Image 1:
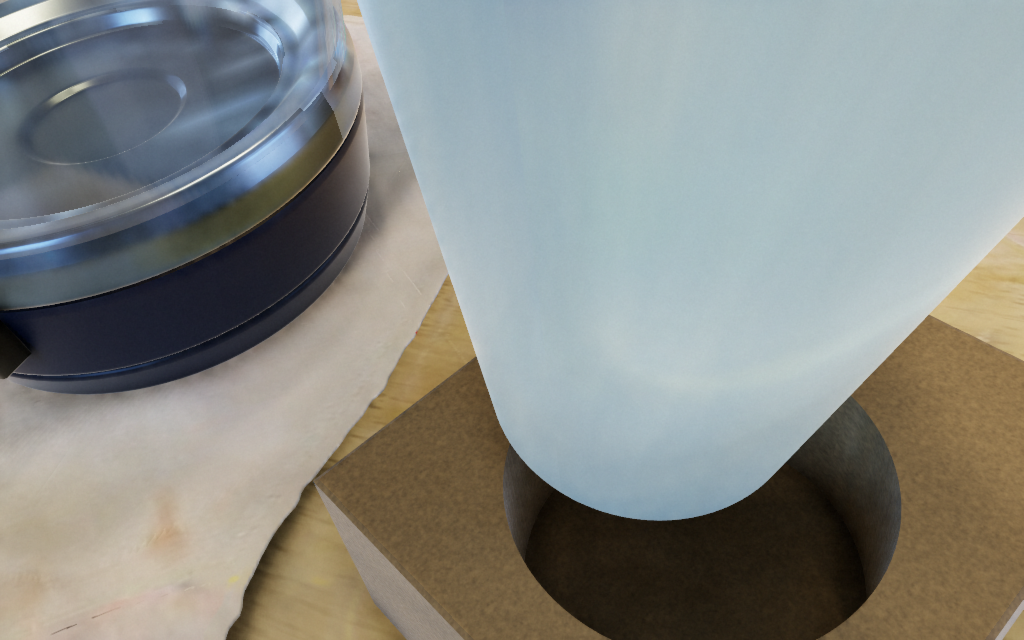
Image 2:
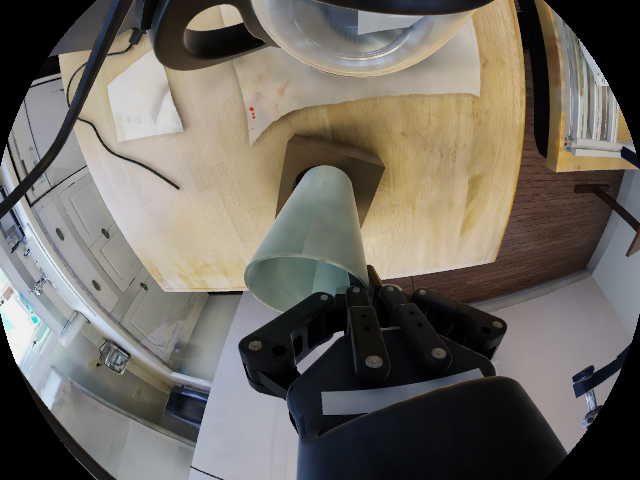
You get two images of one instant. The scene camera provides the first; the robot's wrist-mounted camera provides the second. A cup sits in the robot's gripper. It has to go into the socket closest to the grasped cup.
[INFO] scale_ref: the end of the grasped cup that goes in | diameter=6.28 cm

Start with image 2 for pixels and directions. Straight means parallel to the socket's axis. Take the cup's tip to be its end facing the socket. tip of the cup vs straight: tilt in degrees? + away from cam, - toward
-10°
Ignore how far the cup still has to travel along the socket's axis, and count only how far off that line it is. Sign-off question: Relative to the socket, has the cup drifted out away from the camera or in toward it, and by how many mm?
In toward the camera, 13.5 mm
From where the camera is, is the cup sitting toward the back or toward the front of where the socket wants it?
front
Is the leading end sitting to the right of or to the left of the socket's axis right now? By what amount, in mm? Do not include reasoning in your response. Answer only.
Right, 5.2 mm
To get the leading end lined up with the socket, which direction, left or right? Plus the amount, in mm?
Left, 5.2 mm
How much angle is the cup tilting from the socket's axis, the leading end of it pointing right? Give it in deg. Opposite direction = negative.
+3
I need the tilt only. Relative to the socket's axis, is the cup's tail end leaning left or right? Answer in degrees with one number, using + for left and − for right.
+3
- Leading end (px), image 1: (644, 376)
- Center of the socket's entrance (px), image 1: (694, 472)
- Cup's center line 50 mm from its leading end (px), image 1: (687, 171)
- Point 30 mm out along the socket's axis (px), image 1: (699, 358)
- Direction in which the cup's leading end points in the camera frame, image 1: [0.01, 0.58, 0.81]
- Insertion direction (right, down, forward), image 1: [0.12, 0.69, 0.71]
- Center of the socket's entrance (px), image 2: (320, 193)
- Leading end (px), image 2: (326, 187)
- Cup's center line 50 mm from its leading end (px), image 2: (320, 218)
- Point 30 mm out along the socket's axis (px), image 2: (319, 206)
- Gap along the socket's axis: 11.8 mm
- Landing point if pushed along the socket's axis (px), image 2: (326, 183)
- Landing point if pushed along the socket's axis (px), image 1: (645, 417)
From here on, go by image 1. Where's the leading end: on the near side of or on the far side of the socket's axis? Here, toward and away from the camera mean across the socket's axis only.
Far side
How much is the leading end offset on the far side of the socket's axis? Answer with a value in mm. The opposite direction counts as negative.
+11.6
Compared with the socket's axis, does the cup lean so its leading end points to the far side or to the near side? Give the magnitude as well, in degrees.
Far side, 8 degrees
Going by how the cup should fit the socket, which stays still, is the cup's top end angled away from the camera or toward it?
The top end is angled 8 degrees toward the camera.
